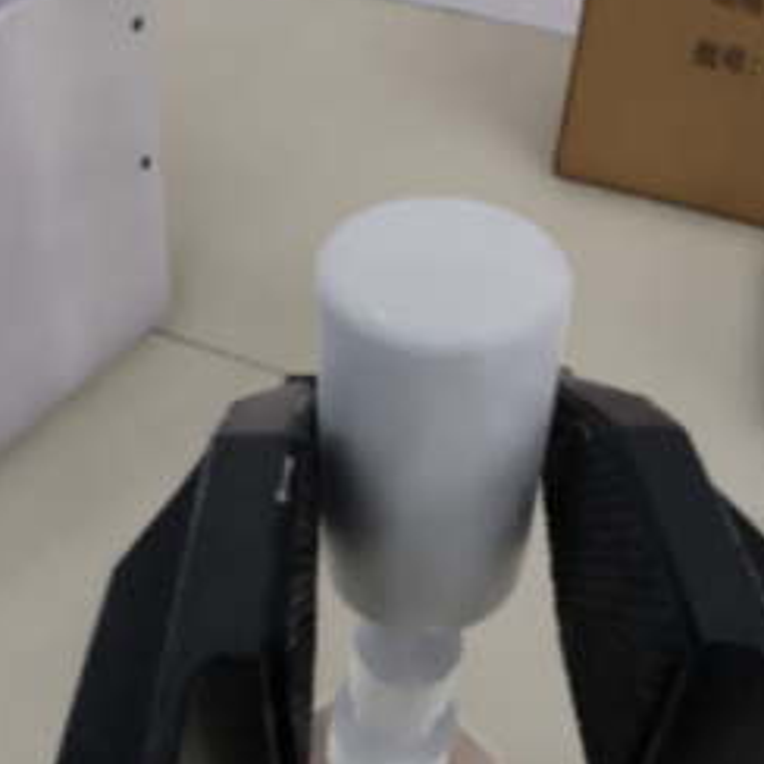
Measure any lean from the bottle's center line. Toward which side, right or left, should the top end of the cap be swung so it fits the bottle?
right
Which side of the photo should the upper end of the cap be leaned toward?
The right.
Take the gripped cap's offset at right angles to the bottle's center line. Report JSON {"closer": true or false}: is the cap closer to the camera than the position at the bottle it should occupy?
{"closer": false}
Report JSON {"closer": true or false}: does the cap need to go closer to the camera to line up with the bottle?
{"closer": true}
